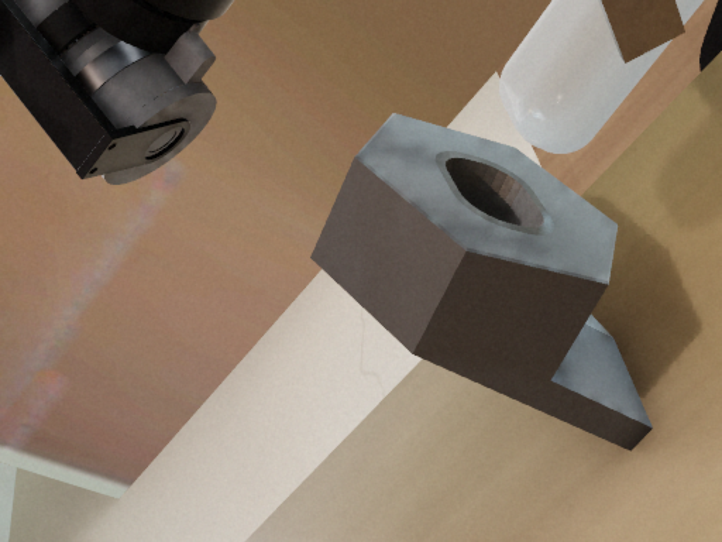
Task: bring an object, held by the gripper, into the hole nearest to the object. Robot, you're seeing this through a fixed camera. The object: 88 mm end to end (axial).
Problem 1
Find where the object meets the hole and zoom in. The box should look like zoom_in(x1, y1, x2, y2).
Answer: zoom_in(350, 0, 690, 340)
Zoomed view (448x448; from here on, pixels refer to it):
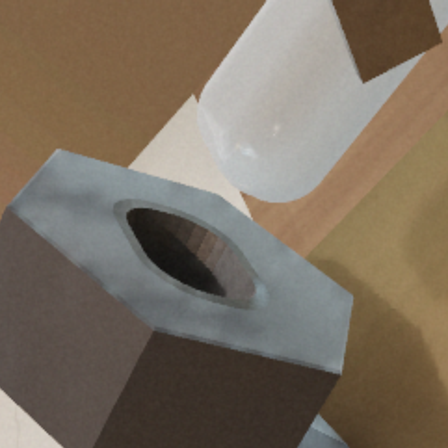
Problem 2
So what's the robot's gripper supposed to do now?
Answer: Swing the object's back end 10 degrees to the left, pivoting on its leading end. Then push it straight in.
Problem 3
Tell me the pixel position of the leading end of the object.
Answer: [232, 171]
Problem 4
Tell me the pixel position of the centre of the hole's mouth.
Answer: [190, 252]
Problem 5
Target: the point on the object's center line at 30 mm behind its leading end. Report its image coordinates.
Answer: [319, 58]
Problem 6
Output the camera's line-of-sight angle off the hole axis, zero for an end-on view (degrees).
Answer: 69 degrees
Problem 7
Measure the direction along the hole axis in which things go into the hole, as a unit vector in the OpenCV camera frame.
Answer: [-0.38, 0.80, 0.47]
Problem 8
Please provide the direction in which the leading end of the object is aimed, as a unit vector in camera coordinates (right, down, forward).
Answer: [-0.52, 0.71, 0.48]
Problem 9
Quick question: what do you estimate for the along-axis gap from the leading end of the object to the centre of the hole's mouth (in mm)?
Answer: 20.8 mm
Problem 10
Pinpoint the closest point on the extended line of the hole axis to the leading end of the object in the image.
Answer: [232, 171]
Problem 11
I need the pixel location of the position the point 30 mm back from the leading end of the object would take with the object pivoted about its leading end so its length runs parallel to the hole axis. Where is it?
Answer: [298, 45]
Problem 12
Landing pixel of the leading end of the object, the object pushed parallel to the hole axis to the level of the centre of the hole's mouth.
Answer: [190, 252]
